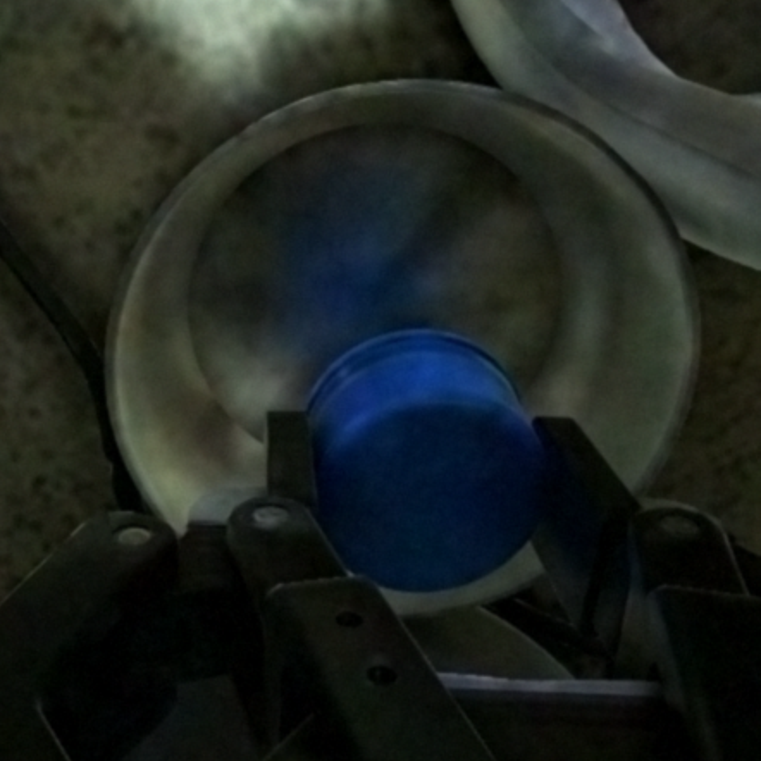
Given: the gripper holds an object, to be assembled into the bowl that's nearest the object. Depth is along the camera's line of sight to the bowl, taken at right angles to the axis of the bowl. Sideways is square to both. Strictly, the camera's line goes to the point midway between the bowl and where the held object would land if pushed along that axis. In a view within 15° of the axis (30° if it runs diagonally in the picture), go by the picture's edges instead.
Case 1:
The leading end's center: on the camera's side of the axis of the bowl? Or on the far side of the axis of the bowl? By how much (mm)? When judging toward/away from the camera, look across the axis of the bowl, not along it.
far side, 8.9 mm
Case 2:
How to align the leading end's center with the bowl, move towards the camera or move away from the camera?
towards
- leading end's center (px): (408, 430)
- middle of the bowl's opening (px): (394, 386)
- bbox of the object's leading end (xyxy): [300, 328, 520, 521]
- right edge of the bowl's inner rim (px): (689, 299)
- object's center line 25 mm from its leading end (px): (429, 499)
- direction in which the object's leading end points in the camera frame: [0.06, -0.43, 0.90]
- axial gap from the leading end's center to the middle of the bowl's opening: 1.8 mm
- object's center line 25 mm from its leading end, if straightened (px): (429, 498)
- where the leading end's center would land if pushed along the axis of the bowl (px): (407, 426)
